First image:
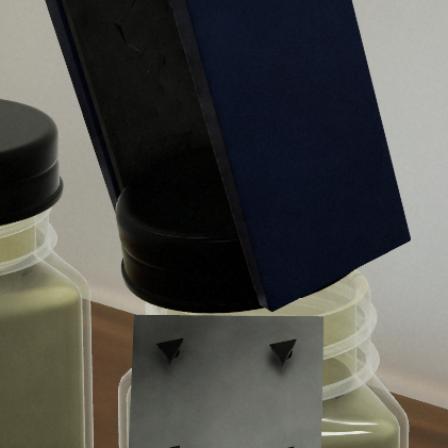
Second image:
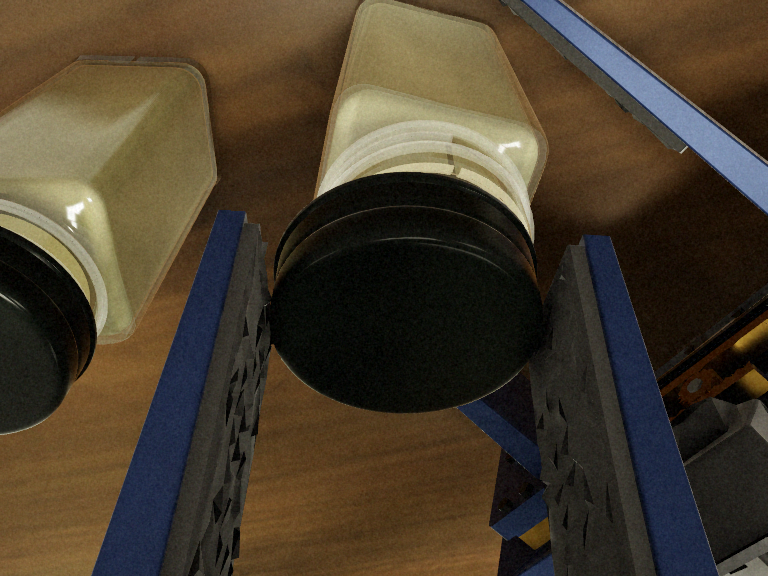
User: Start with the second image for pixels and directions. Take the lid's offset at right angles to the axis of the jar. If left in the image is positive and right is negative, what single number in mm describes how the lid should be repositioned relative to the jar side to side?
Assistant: -3 mm
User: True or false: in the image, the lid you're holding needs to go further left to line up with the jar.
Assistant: False
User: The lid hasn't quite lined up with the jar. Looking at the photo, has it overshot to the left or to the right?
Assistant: It has overshot to the left.
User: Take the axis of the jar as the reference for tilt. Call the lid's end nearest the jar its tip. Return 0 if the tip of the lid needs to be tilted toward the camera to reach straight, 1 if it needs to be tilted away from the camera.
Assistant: 1
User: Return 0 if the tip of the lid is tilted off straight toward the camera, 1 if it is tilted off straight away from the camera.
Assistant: 0
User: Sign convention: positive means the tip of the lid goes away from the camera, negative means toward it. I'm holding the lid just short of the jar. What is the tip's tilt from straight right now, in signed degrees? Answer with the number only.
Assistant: -10
